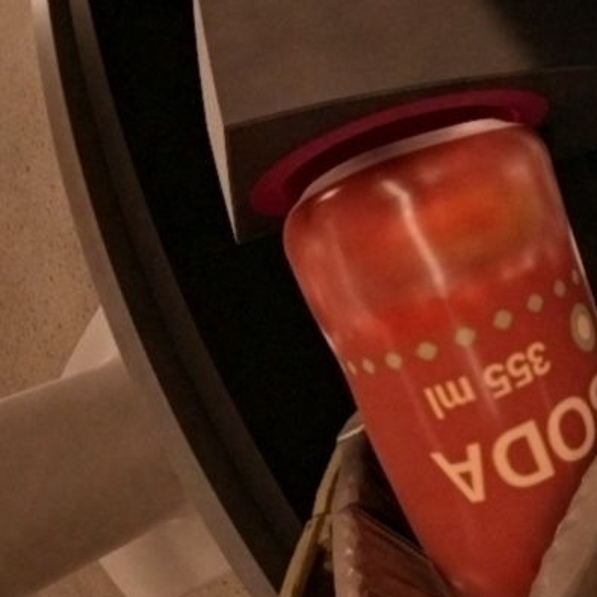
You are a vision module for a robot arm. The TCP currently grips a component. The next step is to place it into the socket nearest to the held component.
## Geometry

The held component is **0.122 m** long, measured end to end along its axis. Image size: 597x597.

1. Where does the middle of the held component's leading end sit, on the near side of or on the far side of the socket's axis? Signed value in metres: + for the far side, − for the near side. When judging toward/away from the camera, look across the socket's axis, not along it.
-0.0160
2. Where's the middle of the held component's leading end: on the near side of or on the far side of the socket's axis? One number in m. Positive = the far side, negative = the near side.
-0.0160
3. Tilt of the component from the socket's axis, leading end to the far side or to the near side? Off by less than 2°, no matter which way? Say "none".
Near side
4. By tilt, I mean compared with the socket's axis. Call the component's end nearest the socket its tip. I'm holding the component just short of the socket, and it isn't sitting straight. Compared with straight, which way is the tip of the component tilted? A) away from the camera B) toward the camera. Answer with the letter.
B
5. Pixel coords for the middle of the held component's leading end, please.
[401, 159]
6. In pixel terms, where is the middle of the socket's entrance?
[400, 159]
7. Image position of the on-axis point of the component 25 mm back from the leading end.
[438, 255]
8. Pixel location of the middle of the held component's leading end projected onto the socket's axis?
[405, 174]
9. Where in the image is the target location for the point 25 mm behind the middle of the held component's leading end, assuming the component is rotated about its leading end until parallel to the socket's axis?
[433, 257]
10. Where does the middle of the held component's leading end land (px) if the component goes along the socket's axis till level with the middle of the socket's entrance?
[395, 143]
